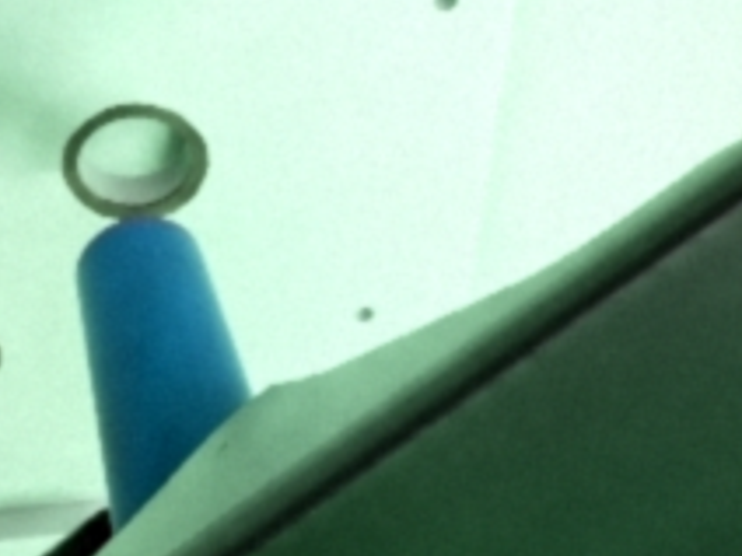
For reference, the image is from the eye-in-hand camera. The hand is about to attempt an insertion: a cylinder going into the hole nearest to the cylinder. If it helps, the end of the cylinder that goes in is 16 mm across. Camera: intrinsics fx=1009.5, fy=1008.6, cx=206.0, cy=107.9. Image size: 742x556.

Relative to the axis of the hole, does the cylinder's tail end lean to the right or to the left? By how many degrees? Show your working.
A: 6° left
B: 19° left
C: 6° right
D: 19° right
Leading end at (139, 269)
30 mm back along its center line: (184, 442)
If it were straight, that would be at (153, 479)
The difference has a component of 32.7 px to the right
At about 10.18 px/mm, that's 32.7 / 10.18 = 3.2 mm
Its tail end leans asin(3.2 / 30) = 6° that way, so its leading end points to the left
Final answer: C
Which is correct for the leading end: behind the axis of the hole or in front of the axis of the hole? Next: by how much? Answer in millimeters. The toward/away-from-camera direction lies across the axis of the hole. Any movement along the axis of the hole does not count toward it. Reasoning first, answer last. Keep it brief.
Leading end at (139, 269), hole at (135, 164)
Gap along the axis ≈ 28.1 mm
Pushed straight in, it lands at (130, 136)
Its miss has a component of 27.7 px toward the viewer
Scale that way ≈ 5.41 px/mm
Offset = 27.7 / 5.41 = 5.1 mm
Final answer: 5.1 mm in front
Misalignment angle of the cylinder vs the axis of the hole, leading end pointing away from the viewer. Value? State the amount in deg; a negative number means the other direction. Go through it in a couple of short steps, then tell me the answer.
If it were straight, the cylinder would be seen about 44° from end-on
It's seen about 35° from end-on
Its tail end leans 44 - 35 = 9° toward the viewer, so its leading end points away from the viewer
Final answer: +9
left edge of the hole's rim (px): (77, 168)
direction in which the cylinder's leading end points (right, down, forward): [-0.20, -0.42, 0.89]
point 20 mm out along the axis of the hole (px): (141, 255)
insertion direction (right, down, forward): [-0.10, -0.56, 0.82]
